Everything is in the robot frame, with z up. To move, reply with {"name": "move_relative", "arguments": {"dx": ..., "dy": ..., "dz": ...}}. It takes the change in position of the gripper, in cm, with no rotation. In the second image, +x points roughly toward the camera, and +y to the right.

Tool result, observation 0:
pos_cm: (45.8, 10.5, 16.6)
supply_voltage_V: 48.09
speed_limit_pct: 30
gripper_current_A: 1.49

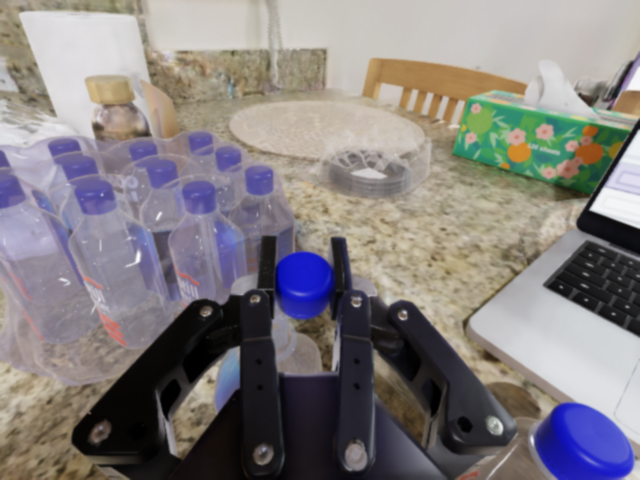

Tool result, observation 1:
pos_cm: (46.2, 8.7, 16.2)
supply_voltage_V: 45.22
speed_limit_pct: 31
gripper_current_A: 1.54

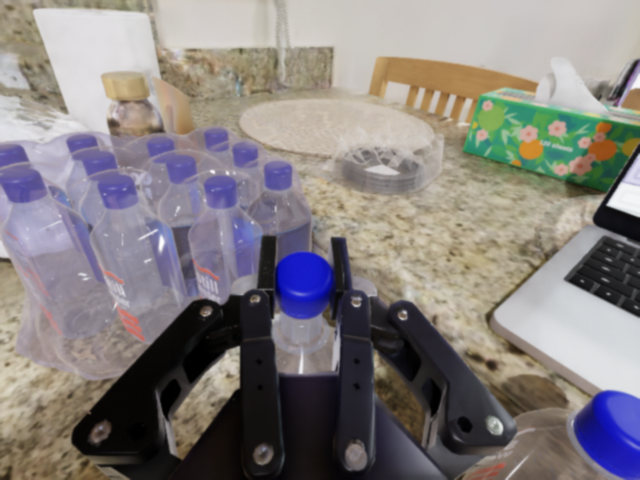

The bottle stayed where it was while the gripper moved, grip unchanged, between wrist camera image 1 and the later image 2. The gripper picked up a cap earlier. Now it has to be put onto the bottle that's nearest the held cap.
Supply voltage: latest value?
45.22 V

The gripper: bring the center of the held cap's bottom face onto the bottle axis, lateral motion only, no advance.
{"name": "move_relative", "arguments": {"dx": 0.0, "dy": 0.0, "dz": 0.0}}

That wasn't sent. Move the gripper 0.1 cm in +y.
{"name": "move_relative", "arguments": {"dx": 0.0, "dy": 0.1, "dz": 0.0}}
